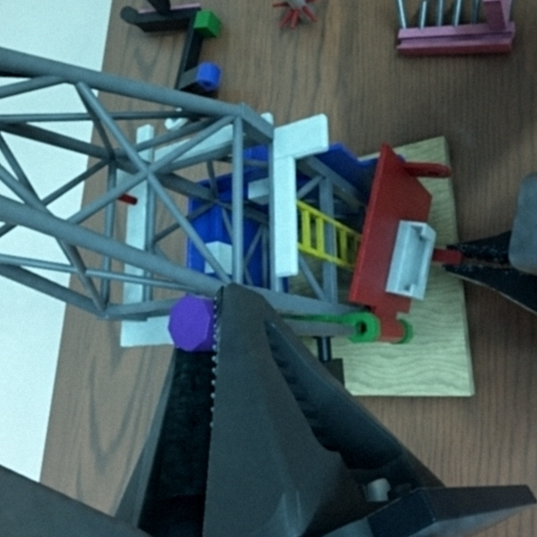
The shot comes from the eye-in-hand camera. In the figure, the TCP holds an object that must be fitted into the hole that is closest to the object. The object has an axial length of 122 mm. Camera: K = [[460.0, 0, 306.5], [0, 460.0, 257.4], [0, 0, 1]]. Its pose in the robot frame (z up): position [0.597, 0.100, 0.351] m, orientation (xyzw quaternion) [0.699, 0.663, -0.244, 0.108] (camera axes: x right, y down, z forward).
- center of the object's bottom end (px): (354, 330)
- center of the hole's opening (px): (359, 327)
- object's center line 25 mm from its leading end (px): (333, 329)
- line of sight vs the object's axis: 23°
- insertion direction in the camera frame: [0.49, 0.17, 0.86]
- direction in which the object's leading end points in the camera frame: [0.48, 0.15, 0.87]
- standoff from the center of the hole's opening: 11 mm
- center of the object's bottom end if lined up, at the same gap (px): (350, 326)
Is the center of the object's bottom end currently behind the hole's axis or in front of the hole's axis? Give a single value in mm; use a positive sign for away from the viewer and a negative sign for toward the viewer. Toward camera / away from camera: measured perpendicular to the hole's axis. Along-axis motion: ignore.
-2
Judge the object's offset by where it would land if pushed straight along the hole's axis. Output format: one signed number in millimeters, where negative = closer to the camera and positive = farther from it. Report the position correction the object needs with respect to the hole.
2
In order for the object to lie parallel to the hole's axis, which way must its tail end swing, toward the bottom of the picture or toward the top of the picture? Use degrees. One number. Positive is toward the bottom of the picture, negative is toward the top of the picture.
-1
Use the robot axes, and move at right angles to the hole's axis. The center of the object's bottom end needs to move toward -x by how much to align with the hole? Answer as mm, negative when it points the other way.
+2
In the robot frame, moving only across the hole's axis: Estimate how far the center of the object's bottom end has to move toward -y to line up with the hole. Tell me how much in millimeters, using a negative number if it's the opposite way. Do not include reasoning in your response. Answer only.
+2
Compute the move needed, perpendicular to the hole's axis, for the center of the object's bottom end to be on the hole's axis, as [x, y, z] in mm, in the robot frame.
[-2.0, -1.9, 0.0]
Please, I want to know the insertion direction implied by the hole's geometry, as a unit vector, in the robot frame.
[0.00, 0.00, -1.00]
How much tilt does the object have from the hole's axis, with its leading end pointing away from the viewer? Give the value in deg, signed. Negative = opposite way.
+1
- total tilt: 1°
